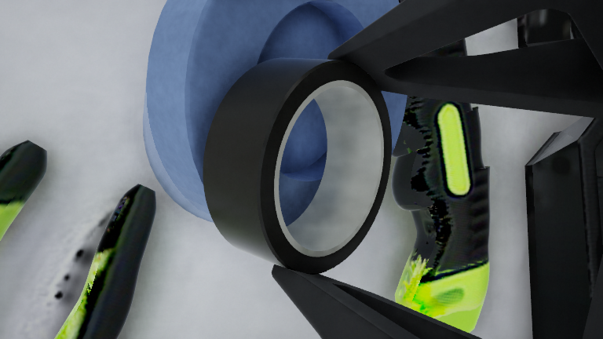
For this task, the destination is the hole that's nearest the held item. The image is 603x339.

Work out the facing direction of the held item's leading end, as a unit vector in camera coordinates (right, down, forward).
[-0.75, -0.17, 0.63]

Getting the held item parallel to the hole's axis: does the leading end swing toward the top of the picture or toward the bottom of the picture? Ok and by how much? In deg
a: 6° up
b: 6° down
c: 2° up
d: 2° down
c

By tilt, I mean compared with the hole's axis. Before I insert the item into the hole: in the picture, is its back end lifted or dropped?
Lifted

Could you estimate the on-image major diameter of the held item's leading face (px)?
199

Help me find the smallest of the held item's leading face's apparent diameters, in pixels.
134

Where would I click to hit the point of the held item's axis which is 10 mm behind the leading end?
(309, 164)

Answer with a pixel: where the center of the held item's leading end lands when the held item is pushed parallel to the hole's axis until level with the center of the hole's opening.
(263, 153)

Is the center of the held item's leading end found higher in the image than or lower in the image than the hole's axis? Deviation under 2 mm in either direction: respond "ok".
Lower

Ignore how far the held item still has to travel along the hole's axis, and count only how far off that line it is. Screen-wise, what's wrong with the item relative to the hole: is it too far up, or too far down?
It's too far down on the screen.

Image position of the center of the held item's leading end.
(280, 158)

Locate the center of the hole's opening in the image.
(321, 94)

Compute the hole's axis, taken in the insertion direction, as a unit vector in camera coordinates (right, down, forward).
[-0.70, -0.20, 0.68]

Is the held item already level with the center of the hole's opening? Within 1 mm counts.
No

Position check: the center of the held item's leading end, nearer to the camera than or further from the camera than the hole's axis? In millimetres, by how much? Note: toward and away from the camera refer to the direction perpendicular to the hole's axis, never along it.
17.5 mm nearer

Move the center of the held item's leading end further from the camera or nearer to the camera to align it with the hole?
Further

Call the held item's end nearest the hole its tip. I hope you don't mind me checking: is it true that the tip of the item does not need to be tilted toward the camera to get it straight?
Yes

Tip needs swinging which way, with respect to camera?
Away from the camera.
